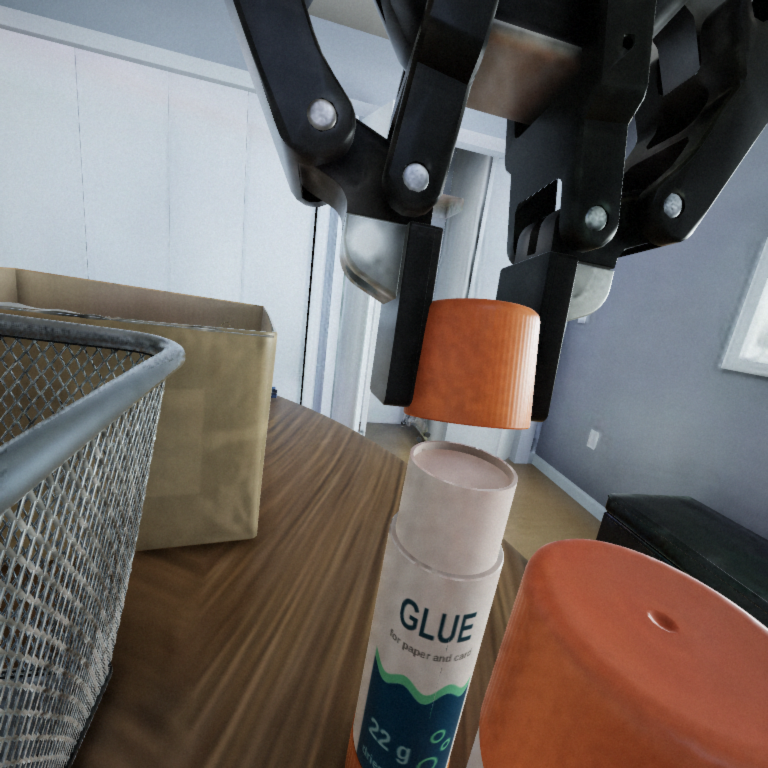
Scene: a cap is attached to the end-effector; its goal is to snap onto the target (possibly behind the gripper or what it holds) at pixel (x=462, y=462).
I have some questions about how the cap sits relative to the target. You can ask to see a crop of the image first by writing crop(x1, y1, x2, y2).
crop(320, 280, 620, 580)
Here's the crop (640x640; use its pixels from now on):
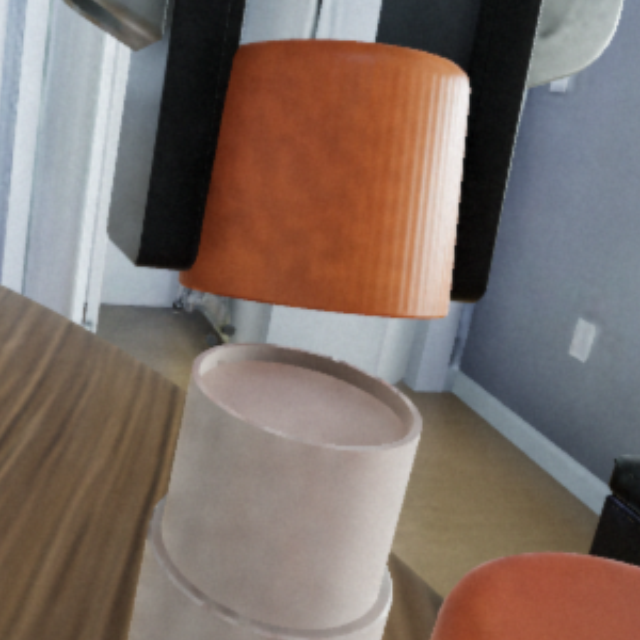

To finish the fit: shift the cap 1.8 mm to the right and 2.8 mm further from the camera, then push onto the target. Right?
Not yet. That move goes the wrong way. Swing the cap's rear end 6.4° to the right and 12.2° nearer to the camera, pivoting on its leading end. Shift the cap 1.8 mm to the right and 2.8 mm nearer to the camera. Then guide it straight on.
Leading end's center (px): (307, 297)
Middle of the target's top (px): (304, 388)
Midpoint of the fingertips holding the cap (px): (280, 267)
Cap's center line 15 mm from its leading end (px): (322, 157)
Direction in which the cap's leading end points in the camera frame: [-0.11, 0.99, 0.00]
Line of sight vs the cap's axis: 85.6°

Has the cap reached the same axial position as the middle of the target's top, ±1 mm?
No
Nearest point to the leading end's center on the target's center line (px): (322, 309)
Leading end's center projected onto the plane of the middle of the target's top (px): (290, 374)
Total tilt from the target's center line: 13.8°
